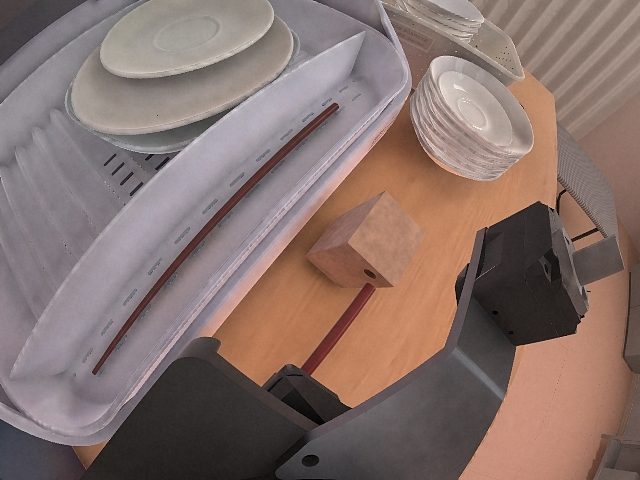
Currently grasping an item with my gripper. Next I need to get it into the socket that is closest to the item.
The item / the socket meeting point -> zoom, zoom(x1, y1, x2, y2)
zoom(310, 240, 410, 340)
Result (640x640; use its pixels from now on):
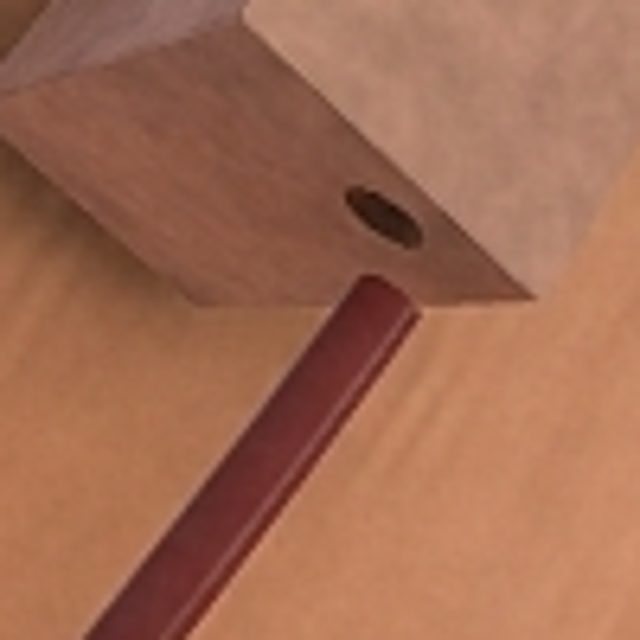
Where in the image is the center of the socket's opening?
[384, 217]
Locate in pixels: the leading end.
[389, 297]
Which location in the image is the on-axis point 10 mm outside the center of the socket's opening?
[319, 313]
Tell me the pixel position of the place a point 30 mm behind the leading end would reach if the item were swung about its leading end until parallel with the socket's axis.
[184, 595]
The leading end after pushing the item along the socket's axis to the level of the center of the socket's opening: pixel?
[419, 251]
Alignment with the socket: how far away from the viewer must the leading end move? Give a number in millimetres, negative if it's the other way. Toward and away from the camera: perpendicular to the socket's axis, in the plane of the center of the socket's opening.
-1.9
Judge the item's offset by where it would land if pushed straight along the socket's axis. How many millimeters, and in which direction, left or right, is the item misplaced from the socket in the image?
4.1 mm, right
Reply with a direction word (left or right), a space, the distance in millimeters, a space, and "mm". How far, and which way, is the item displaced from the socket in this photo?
right 4.1 mm
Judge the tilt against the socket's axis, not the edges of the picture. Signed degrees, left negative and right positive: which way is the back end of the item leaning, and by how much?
-2°
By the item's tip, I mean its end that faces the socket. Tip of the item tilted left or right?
Right
